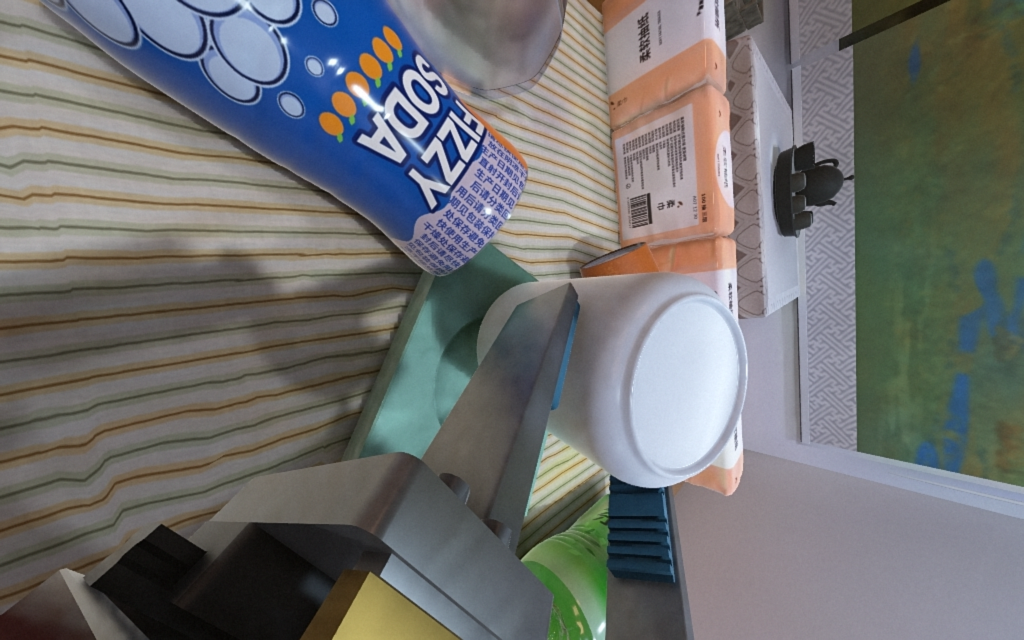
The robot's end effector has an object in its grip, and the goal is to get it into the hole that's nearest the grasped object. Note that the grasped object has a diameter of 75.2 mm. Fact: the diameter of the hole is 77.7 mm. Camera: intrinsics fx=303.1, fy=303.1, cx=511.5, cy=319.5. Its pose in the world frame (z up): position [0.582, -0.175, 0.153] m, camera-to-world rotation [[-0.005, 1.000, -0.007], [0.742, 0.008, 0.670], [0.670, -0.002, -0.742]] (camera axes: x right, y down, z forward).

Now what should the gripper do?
Tilt the object's tail end 7° toward the top of the picture and 15° away from the viewer, pivoting on its leading end. Shift the object 25 mm toward the bottom of the picture and 18 mm toward the viewer. Then guide it straight in.

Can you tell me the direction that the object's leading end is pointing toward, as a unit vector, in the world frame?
[-0.06, 0.27, -0.96]

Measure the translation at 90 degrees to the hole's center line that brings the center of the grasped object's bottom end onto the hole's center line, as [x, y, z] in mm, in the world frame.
[20.6, -22.3, 0.0]

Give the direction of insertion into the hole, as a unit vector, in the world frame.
[0.00, 0.00, -1.00]
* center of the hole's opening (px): [495, 381]
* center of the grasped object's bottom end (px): [535, 345]
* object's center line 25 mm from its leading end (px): [560, 351]
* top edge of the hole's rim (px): [505, 315]
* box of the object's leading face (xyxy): [476, 281, 585, 407]
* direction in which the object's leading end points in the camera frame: [-0.44, -0.06, 0.89]
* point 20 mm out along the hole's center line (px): [519, 387]
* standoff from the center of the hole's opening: 11 mm
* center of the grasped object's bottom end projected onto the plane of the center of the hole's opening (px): [523, 344]
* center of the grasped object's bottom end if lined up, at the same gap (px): [507, 384]
